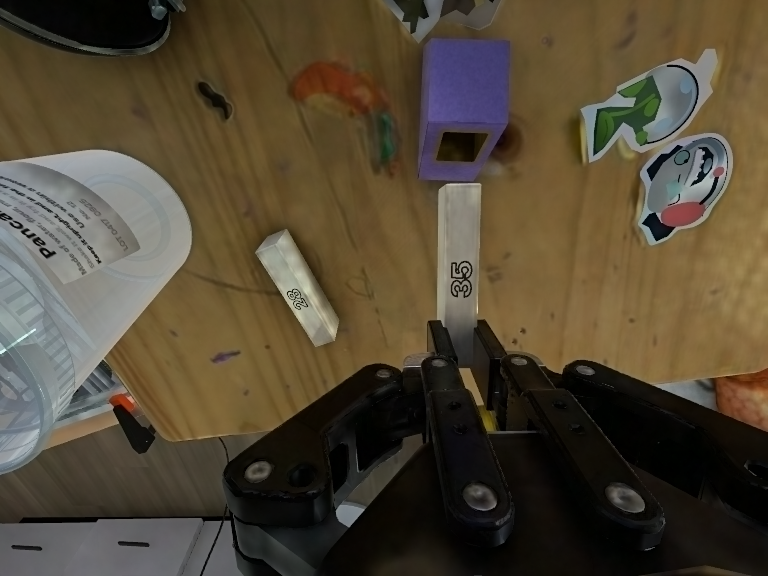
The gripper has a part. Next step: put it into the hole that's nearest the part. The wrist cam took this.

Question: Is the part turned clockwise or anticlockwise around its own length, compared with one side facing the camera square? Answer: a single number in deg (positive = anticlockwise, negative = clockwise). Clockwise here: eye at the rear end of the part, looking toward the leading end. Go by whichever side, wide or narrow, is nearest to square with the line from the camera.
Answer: -9
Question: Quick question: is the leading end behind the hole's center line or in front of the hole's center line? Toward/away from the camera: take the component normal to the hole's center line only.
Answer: in front
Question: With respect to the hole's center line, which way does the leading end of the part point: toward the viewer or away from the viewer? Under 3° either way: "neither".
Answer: toward
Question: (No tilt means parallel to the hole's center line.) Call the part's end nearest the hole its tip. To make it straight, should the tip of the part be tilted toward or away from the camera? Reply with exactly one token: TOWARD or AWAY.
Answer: AWAY
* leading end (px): x=458, y=186
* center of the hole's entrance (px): x=460, y=148
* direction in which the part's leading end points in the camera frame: [-0.01, -0.99, -0.17]
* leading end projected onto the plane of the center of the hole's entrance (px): x=459, y=143
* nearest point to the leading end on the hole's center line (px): x=458, y=189
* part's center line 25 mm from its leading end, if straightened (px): x=456, y=245
